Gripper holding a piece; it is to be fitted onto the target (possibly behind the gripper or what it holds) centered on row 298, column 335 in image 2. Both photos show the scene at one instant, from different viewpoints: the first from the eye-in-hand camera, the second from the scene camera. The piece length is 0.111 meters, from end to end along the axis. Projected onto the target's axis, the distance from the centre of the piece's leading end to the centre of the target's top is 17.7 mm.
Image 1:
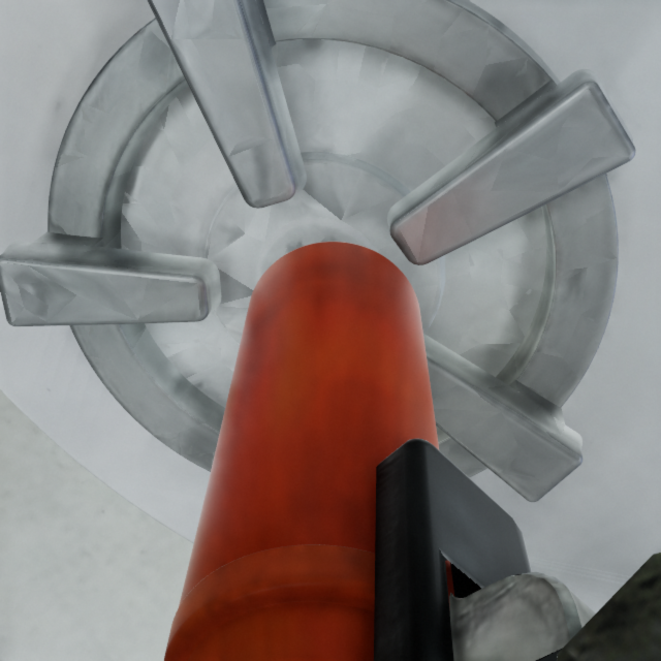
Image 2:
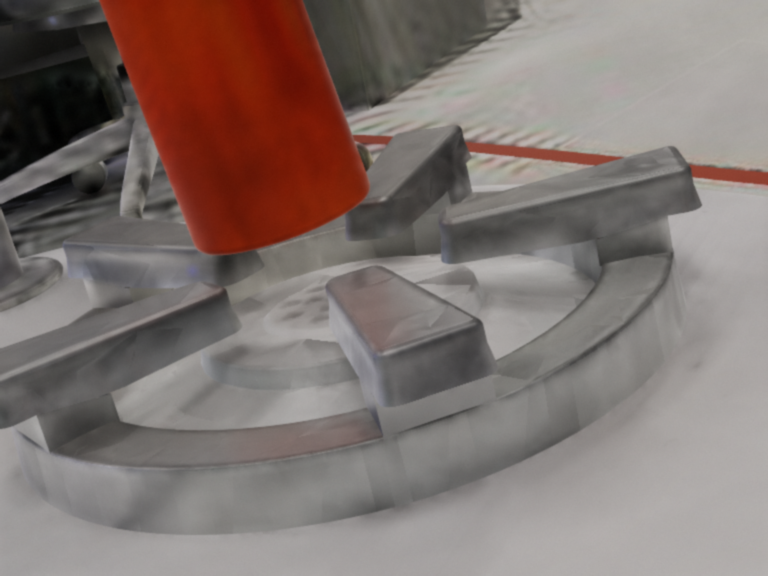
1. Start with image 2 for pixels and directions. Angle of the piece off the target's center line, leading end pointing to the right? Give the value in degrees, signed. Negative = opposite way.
5

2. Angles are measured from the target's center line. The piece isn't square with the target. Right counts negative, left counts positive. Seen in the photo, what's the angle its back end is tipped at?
5°

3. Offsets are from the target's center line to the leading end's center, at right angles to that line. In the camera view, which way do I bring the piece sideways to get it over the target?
To the right

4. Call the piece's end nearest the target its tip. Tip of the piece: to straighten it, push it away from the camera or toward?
Away

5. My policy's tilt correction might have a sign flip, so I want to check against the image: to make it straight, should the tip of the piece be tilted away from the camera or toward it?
The tip should be tilted away from the camera.

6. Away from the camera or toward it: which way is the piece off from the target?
away

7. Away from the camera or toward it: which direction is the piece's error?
Away from the camera.
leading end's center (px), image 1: x=334, y=319
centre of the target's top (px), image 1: x=319, y=282
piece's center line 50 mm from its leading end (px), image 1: x=321, y=471
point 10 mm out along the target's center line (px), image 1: x=312, y=300
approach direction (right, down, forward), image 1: [0.14, -0.45, 0.88]
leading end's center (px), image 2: x=284, y=219
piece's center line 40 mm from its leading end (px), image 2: x=212, y=20
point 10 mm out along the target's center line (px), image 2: x=323, y=251
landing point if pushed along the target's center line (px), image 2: x=306, y=303
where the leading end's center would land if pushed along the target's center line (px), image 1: x=344, y=285

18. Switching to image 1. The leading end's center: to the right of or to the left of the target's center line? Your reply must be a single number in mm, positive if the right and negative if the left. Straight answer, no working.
5.7
